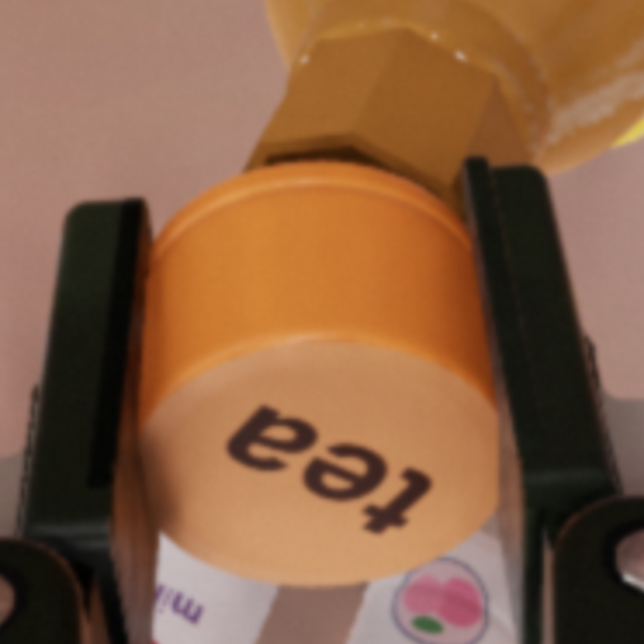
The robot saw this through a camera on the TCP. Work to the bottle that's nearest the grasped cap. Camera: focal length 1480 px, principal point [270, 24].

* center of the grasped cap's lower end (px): [312, 285]
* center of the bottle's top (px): [352, 239]
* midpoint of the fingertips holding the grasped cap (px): [311, 263]
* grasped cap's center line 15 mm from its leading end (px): [319, 416]
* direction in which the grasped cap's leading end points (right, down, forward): [-0.01, -0.57, 0.82]
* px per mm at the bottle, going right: 10.8
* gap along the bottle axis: 6 mm
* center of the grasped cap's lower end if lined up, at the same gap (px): [330, 286]
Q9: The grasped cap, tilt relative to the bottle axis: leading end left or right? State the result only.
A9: left
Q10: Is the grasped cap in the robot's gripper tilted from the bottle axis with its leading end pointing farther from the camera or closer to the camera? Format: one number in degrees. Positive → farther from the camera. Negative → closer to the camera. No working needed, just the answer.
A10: 8.0
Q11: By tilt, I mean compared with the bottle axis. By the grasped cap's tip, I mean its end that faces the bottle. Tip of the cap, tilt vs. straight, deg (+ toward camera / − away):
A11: -8.0°
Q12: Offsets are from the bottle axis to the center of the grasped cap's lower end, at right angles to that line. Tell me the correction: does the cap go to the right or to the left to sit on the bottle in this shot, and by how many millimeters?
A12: To the right, 2 millimeters
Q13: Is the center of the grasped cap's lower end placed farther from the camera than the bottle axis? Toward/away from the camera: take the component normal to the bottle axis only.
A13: yes
